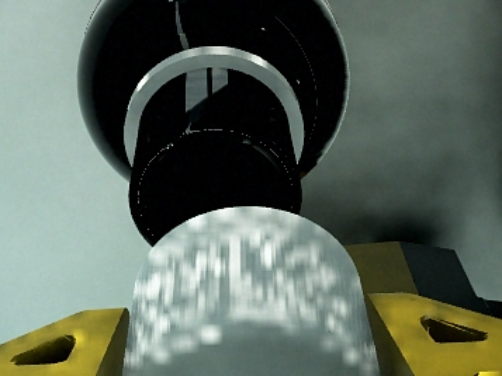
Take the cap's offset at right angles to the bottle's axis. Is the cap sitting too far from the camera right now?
Yes
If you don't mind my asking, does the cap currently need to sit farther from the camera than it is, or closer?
closer
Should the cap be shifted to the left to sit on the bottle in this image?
Yes
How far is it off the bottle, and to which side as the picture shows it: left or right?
3 mm to the right
